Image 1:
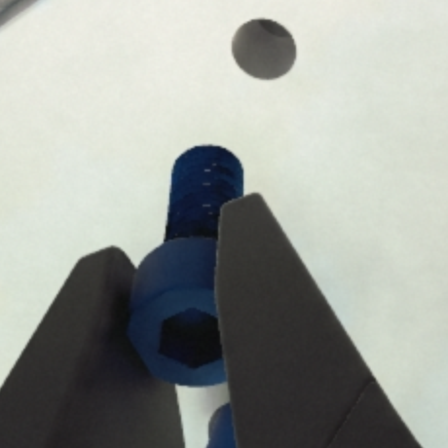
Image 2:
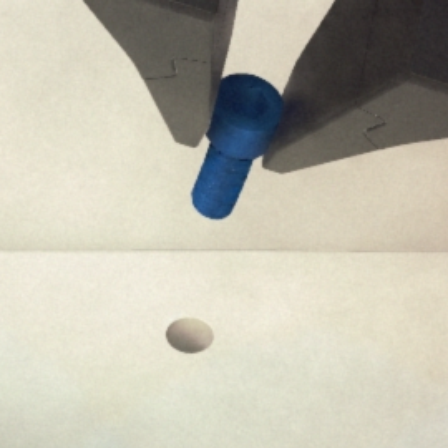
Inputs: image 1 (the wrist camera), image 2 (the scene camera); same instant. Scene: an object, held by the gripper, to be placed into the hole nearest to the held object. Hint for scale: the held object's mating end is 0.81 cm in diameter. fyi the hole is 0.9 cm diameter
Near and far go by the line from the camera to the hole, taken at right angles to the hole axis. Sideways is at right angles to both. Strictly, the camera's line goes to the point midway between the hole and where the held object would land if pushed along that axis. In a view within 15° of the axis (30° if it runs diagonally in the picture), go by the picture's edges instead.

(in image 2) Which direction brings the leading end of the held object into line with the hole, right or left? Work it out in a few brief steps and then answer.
Leading end at (212, 201), hole at (190, 334)
Gap along the axis ≈ 35.3 mm
Pushed straight in, it lands at (199, 333)
Its miss has a component of 9.5 px right
Scale that way ≈ 5.19 px/mm
Offset = 9.5 / 5.19 = 1.8 mm
=> left
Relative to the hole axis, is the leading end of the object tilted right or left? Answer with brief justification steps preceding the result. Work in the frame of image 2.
Leading end at (212, 201)
20 mm back along its center line: (237, 130)
If it were straight, that would be at (219, 117)
The difference has a component of 18.9 px right
At about 5.93 px/mm, that's 18.9 / 5.93 = 3.2 mm
Its rear end leans asin(3.2 / 20) = 9° that way, so its leading end points left
=> left
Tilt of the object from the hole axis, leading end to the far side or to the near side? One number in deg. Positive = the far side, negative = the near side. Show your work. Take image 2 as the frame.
If it were straight, the object would be seen about 46° from end-on
It's seen about 39° from end-on
Its rear end leans 46 - 39 = 7° to the near side, so its leading end points to the far side
=> 7
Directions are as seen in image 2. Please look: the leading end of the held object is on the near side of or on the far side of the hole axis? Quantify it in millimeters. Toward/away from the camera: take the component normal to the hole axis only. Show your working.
Image 2: leading end at (212, 201), hole at (190, 334)
Image 1: leading end at (207, 172), hole at (263, 49)
Let g be the gap along the axis, d the offset away from image 2's camera, and s the offset to the right in image 2
s ≈ 1.8 mm
In image 2 it looks 23.9 mm out along the axis: 0.66 g + 0.75 d = 23.9
In image 1 it looks 15.0 mm out along the axis: 0.47 g - 0.53 d - 0.71 s = 15.0
Solving: g = 35.4 mm, d = 0.7 mm
=> far side, 0.7 mm
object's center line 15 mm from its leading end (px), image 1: (200, 253)
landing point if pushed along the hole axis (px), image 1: (273, 41)
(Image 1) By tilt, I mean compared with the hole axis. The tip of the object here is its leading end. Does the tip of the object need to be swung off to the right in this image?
Yes.
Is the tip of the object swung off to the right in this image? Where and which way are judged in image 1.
No.
